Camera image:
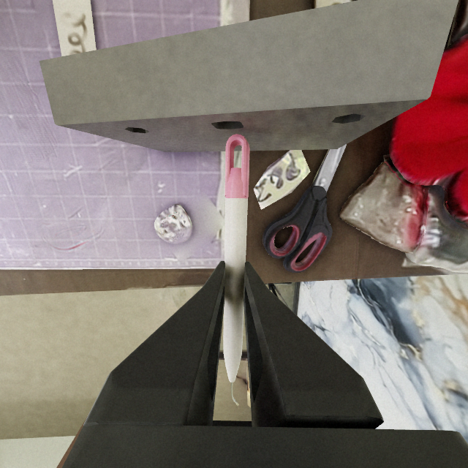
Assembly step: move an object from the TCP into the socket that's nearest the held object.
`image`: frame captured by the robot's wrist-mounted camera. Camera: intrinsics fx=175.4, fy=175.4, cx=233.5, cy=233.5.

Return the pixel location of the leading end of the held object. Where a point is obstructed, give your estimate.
(238, 135)
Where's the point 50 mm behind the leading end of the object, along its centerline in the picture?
(235, 228)
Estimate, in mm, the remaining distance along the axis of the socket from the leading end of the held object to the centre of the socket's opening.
3.2 mm
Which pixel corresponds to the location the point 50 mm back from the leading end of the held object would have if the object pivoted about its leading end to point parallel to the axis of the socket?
(236, 226)
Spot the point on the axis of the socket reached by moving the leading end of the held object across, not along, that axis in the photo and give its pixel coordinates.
(227, 132)
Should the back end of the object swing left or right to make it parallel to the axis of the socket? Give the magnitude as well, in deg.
Right, 0.3°
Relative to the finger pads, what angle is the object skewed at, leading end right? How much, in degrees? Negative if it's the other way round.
0.0
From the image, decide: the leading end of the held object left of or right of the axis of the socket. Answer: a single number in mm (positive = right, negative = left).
+5.4
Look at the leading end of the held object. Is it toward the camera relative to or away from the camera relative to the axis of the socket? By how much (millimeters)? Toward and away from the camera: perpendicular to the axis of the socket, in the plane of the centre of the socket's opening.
Away, 6.1 mm
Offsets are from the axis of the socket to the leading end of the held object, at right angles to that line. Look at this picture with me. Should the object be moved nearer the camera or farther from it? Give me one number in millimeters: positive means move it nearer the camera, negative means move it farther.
+6.1 mm
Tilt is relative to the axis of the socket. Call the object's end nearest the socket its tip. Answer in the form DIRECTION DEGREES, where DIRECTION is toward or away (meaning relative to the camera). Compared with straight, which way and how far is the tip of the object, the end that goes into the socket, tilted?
away 7.1
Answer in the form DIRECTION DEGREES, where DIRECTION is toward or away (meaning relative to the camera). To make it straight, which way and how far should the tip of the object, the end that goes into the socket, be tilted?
toward 7.1
